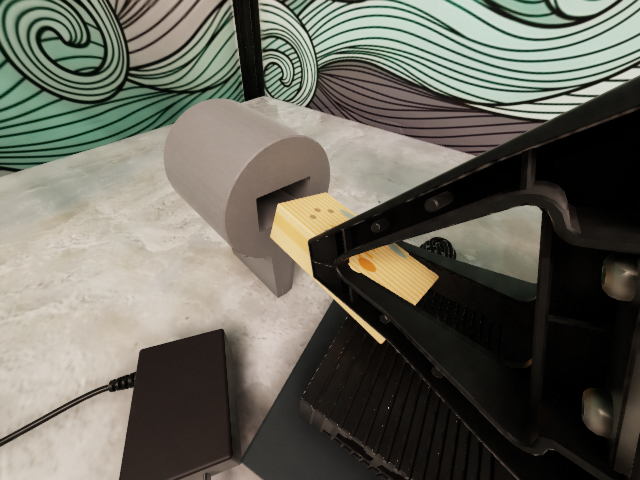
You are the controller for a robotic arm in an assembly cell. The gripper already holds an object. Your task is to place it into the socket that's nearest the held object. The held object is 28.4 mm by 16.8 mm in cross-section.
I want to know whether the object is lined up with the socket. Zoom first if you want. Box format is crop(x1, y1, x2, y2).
crop(220, 150, 480, 410)
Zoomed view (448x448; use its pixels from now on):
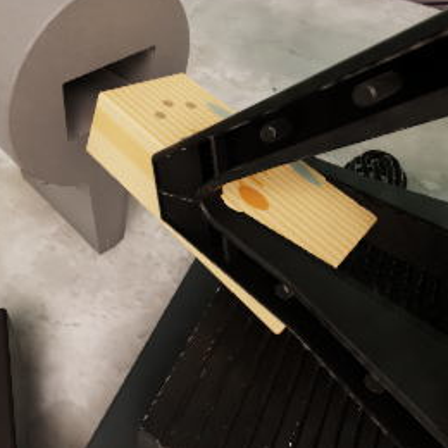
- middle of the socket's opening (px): (112, 92)
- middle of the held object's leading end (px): (135, 109)
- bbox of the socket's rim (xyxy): [61, 44, 155, 142]
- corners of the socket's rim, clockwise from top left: (61, 83), (155, 44), (151, 99), (67, 142)
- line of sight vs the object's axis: 58 deg
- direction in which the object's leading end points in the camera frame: [-0.69, -0.59, 0.41]
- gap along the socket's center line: 9.0 mm
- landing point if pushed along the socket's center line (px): (112, 92)
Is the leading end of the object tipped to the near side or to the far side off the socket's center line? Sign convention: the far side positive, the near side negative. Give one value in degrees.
-3
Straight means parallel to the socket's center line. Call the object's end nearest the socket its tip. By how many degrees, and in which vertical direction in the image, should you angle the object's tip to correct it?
4° down
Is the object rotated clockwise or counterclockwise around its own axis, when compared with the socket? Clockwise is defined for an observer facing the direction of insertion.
clockwise
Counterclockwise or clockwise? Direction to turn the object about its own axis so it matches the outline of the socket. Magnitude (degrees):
12 deg counterclockwise
